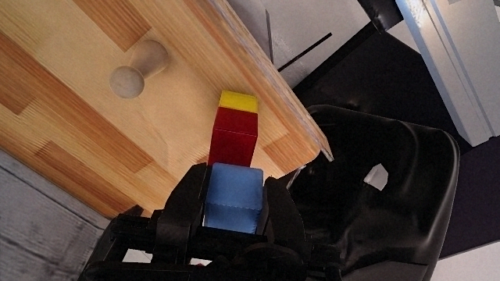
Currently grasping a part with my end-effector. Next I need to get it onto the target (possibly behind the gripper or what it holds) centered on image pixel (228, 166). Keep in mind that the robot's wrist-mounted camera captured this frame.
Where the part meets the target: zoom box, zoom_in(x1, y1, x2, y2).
zoom_in(130, 70, 340, 280)
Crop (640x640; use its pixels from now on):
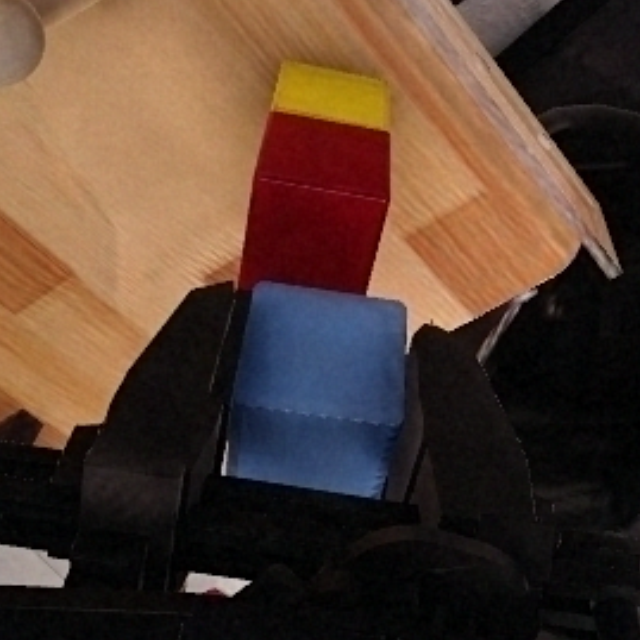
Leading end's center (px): [323, 337]
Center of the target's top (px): [301, 294]
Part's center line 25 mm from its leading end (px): [310, 443]
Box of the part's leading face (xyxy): [246, 279, 407, 389]
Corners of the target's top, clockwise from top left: [253, 172], [392, 197], [341, 394], [223, 376]
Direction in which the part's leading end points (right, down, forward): [0.05, -0.67, 0.74]
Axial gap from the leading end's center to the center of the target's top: 22.0 mm
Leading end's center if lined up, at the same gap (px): [292, 361]
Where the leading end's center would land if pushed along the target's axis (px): [329, 270]
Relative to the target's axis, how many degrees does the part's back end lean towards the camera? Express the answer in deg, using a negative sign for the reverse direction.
-8
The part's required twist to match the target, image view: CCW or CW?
CW
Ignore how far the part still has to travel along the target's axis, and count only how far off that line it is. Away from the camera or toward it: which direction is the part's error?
Toward the camera.
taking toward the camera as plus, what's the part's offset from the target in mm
+7.6 mm
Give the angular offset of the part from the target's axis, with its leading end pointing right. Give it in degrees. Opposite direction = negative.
1
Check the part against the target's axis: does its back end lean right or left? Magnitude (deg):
Left, 1°
